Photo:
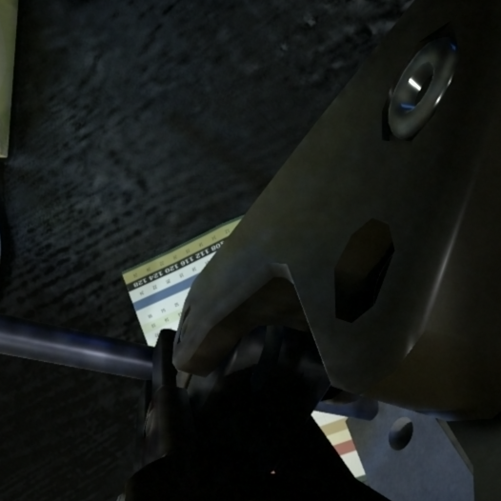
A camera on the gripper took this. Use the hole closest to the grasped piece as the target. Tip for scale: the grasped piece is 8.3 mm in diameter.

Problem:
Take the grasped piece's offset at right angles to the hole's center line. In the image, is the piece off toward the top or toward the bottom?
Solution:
Top

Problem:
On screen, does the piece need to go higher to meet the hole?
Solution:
No

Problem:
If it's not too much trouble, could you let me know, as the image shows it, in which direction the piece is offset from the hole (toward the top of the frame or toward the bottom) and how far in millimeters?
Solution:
Toward the top of the frame, 3.3 mm

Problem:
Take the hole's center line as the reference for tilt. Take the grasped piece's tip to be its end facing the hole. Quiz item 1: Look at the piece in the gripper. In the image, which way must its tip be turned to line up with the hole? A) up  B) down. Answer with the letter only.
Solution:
B

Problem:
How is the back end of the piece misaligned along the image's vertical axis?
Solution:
Tilted down

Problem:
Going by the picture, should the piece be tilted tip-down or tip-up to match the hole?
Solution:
tip-down

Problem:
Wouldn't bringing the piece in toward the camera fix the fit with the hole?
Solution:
No

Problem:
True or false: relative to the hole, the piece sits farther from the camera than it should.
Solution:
False
